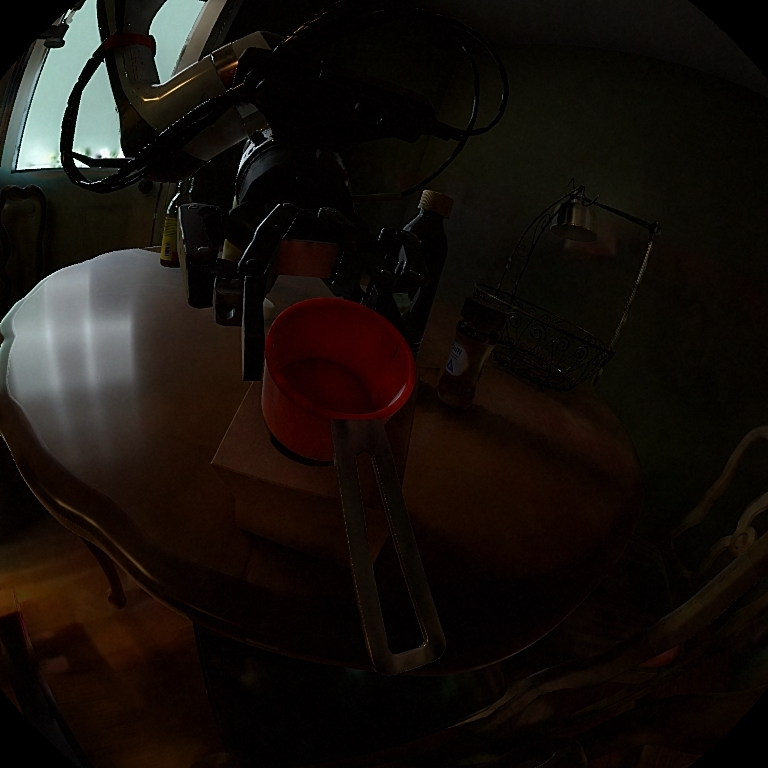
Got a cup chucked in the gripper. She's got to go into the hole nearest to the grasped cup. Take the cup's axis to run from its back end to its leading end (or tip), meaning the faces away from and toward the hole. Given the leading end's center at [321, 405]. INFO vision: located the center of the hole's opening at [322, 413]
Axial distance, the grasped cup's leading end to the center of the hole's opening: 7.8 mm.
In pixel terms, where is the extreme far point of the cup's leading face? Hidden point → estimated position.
[319, 357]
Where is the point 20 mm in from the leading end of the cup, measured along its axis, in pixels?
[333, 377]
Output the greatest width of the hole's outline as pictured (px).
117
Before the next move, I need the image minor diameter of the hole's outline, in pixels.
96
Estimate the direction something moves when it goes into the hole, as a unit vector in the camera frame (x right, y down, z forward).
[-0.10, 0.65, 0.76]
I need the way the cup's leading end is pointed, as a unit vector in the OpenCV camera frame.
[-0.36, 0.55, 0.75]
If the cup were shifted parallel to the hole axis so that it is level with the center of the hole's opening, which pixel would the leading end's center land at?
[322, 415]
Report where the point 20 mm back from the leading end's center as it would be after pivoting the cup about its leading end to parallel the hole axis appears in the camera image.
[318, 372]
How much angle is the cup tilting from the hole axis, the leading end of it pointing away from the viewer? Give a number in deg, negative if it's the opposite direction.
7
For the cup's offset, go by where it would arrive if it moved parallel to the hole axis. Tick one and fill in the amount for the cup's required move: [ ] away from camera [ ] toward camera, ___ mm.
Away from camera, 1.4 mm
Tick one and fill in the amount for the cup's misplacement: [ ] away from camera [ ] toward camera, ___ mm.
Toward camera, 1.4 mm
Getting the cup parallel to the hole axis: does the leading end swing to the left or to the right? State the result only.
Right
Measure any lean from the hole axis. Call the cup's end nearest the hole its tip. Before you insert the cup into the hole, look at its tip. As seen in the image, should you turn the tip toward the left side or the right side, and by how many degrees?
The right side, 15 degrees
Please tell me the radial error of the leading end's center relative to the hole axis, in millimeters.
1.4
